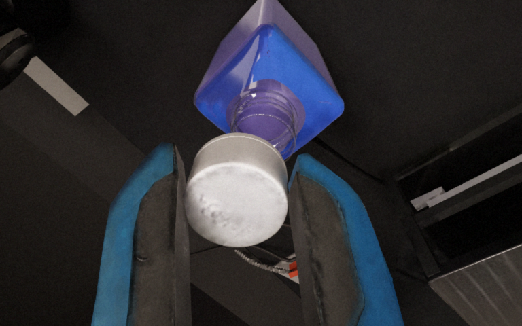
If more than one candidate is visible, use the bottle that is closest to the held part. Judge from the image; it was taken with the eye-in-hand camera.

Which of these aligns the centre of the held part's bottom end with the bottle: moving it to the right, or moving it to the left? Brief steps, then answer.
Leading end at x=239, y=175, bottle at x=262, y=143
Gap along the axis ≈ 29.0 mm
Pushed straight on, it lands at x=244, y=140
Its miss has a component of 18.6 px to the left
Scale that way ≈ 1.98 px/mm
Offset = 18.6 / 1.98 = 9.4 mm
Answer: Right

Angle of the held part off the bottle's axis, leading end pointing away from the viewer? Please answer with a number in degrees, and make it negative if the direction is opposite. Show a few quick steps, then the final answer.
Leading end at x=239, y=175
20 mm back along its center line: x=235, y=204
If it were straight, that would be at x=235, y=207
The difference has a component of 3.7 px toward the viewer
At about 1.96 px/mm, that's 3.7 / 1.96 = 1.9 mm
Its rear end leans asin(1.9 / 20) = 5° that way, so its leading end points away from the viewer
Answer: +5

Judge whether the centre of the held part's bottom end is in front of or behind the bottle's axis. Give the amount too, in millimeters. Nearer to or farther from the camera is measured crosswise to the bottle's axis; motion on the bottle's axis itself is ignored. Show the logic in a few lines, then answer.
Leading end at x=239, y=175, bottle at x=262, y=143
Gap along the axis ≈ 29.0 mm
Pushed straight on, it lands at x=244, y=140
Its miss has a component of 0.8 px toward the viewer
Scale that way ≈ 1.69 px/mm
Offset = 0.8 / 1.69 = 0.5 mm
Answer: In front, 0.5 mm

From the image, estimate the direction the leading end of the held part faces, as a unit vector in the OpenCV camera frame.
[0.02, -0.49, 0.87]

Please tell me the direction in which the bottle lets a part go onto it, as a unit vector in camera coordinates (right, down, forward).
[0.02, -0.58, 0.82]
